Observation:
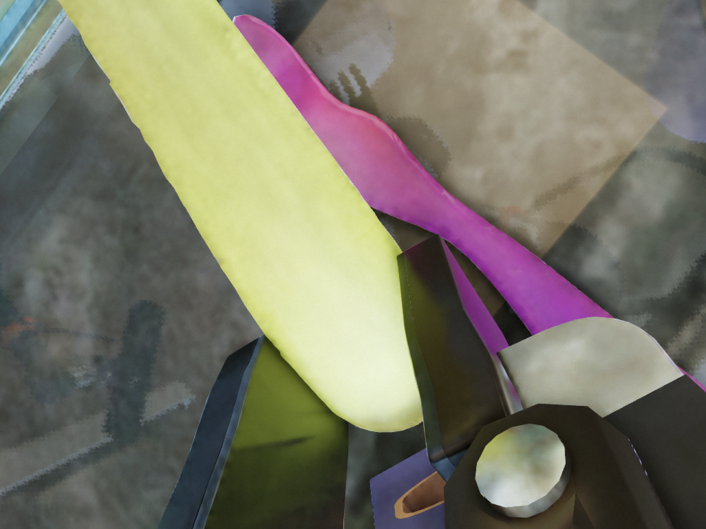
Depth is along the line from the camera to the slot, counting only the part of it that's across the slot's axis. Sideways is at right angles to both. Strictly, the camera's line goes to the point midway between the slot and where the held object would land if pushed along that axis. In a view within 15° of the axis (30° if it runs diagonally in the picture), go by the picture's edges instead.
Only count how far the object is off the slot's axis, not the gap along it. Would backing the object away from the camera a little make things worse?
Yes

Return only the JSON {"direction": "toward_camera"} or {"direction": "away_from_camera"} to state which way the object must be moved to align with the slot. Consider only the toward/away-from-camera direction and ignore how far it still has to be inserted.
{"direction": "toward_camera"}
